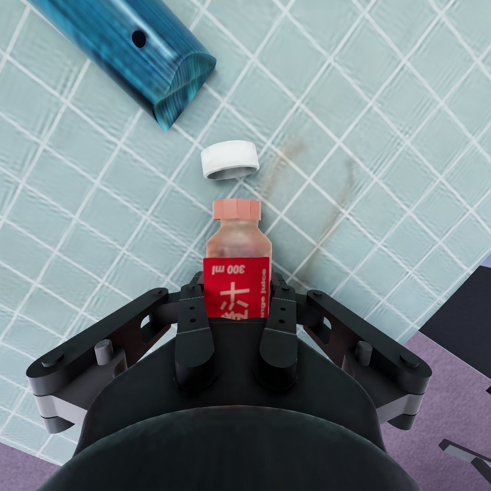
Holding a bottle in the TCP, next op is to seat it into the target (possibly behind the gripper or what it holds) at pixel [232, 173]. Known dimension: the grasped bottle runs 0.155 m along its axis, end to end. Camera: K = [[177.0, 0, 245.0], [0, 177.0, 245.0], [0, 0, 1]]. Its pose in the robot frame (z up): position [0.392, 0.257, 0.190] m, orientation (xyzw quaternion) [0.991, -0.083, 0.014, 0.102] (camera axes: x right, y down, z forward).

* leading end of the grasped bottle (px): [236, 202]
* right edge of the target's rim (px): [256, 169]
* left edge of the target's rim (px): [207, 177]
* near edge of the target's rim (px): [231, 167]
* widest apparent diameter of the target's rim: 49 px
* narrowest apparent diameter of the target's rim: 10 px
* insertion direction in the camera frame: [-0.16, -0.97, -0.20]
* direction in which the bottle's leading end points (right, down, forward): [0.02, -1.00, -0.09]
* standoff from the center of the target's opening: 22 mm
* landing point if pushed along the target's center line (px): [231, 172]
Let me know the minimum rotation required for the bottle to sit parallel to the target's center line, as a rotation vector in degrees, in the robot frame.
[6, 0, 11]
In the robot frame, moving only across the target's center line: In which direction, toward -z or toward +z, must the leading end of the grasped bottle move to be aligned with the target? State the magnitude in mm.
Can't tell exactly from this view: somewhere between 10 mm -z and 6 mm +z. I'd look again from closer, or from another side.
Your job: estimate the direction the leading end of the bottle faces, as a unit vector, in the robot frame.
[0.18, 0.98, -0.11]
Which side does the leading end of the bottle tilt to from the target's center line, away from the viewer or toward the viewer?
away
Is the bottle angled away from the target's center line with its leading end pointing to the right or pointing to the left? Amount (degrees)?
10° right
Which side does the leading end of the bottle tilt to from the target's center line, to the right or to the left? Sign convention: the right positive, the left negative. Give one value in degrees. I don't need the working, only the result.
10
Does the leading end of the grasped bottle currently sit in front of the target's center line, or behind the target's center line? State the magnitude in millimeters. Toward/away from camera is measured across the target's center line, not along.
Can't tell exactly from this view: probably between 14 mm in front and 2 mm behind. I'd look again from closer, or from another side.
